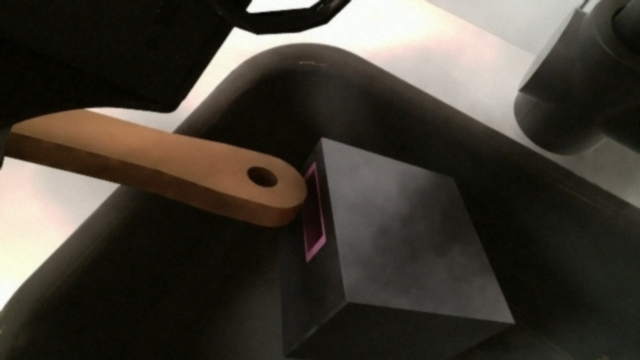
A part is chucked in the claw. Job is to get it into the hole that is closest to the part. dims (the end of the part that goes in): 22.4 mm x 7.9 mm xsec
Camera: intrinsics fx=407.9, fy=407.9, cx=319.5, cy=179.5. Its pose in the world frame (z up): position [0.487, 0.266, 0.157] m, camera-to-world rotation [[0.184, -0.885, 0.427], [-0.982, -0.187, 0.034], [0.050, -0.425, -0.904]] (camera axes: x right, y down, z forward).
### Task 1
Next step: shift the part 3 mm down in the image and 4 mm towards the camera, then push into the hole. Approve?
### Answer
Not yet. Tilt the part's tail end 4 deg towards the camera, pivoting on its leading end. Turn it 8 deg clockwise, as seen from its tail end. Then make that move, and guide it straight in.
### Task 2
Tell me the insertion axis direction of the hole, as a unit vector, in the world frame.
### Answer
[0.13, -0.90, -0.42]
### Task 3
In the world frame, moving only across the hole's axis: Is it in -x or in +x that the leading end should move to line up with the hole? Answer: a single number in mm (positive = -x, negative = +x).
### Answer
4
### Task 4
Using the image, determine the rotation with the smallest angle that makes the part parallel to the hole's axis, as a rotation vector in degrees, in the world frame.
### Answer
[3, -1, 2]
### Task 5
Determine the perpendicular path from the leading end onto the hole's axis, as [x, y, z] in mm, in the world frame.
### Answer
[-4.0, -1.8, 2.7]
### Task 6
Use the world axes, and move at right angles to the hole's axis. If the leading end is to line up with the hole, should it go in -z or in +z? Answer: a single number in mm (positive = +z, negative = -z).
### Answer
3
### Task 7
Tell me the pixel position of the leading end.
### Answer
[302, 197]
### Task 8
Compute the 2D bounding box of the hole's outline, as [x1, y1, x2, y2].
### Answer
[301, 168, 323, 253]
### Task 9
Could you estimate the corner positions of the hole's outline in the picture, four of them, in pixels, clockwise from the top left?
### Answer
[314, 168], [323, 235], [307, 253], [301, 187]
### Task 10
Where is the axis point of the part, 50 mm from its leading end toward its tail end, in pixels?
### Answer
[119, 151]
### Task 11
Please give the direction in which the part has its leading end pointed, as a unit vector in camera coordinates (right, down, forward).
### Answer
[0.91, 0.25, 0.34]
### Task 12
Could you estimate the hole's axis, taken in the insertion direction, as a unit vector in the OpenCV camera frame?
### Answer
[0.89, 0.23, 0.40]
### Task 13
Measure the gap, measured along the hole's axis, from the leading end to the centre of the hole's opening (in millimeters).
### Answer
2 mm
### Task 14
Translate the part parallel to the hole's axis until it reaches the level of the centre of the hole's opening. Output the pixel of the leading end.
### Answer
[307, 199]
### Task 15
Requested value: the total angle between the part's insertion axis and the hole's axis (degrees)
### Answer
4 deg
